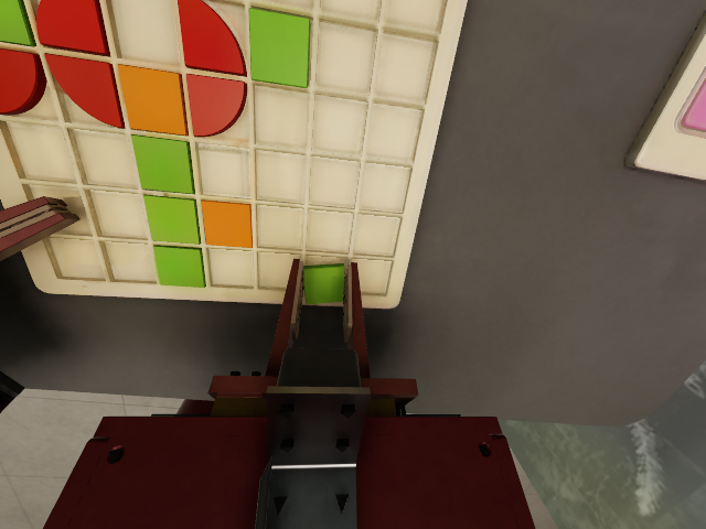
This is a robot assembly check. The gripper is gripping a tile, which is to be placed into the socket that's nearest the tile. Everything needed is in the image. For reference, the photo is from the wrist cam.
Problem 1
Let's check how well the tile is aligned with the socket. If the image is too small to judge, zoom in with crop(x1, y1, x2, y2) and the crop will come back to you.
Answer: crop(270, 240, 390, 360)
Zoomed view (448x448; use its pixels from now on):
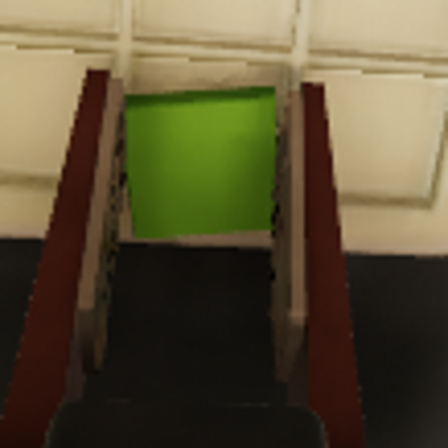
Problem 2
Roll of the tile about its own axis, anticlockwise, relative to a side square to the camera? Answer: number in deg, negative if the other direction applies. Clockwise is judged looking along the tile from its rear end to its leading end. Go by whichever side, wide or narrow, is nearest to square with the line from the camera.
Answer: +7
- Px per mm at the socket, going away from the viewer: 5.2
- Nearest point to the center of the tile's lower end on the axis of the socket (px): (205, 132)
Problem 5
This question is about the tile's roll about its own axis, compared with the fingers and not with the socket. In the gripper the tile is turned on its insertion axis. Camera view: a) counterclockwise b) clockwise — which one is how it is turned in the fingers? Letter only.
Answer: a
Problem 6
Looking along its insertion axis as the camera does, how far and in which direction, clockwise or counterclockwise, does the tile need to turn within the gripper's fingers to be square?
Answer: It needs to turn 8° clockwise in the fingers.
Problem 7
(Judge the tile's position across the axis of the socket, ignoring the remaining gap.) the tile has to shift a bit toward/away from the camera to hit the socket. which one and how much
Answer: toward, 5 mm
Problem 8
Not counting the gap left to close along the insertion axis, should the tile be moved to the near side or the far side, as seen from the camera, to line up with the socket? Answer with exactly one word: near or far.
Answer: near
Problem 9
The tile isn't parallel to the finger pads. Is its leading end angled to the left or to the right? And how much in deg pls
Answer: Can't tell exactly from this view: somewhere between 18 deg left and 18 deg right. A closer look or another angle would help.
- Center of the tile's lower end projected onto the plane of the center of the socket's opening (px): (203, 156)
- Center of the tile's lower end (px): (203, 158)
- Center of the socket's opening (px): (205, 130)
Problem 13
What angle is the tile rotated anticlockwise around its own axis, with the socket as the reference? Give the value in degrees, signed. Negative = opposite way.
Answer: +9
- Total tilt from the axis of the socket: 1 deg
